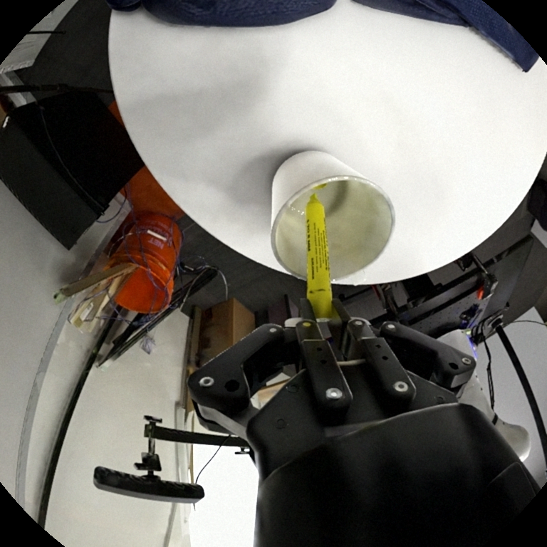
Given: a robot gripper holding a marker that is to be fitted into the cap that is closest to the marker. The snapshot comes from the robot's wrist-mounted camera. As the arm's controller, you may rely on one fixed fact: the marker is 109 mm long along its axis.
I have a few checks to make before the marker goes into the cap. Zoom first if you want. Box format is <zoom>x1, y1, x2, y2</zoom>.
<zoom>260, 140, 360, 240</zoom>
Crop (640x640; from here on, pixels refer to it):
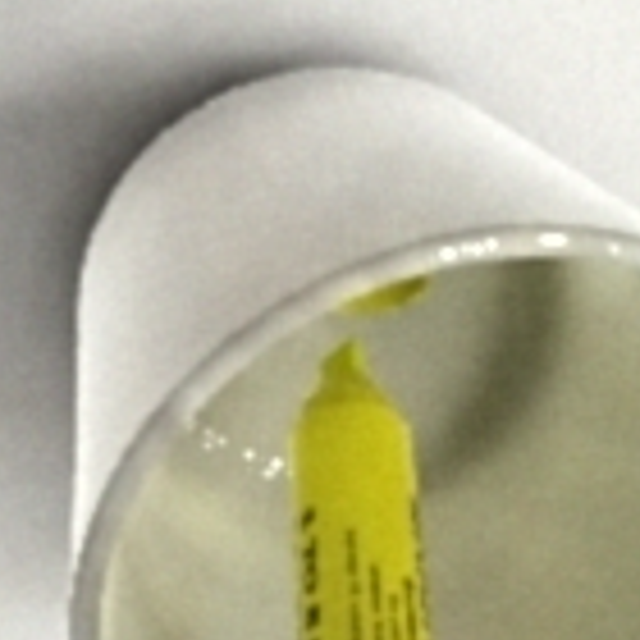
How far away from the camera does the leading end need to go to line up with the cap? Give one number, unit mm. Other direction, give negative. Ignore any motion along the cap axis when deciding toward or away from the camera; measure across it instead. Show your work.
Leading end at (344, 341), cap at (374, 288)
Gap along the axis ≈ 5.4 mm
Pushed straight in, it lands at (338, 306)
Its miss has a component of 12.3 px away from the camera
Scale that way ≈ 3.07 px/mm
Offset = 12.3 / 3.07 = 4.0 mm
So: -4.0
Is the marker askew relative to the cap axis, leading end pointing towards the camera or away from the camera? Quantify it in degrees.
14 deg away
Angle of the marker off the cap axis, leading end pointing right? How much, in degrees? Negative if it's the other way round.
4
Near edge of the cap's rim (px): (370, 265)
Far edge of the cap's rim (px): (377, 310)
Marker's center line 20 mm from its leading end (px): (354, 461)
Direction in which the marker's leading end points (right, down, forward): [0.02, -0.95, 0.32]
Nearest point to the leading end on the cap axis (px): (380, 324)
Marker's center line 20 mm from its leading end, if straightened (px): (367, 476)
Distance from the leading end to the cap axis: 6.6 mm
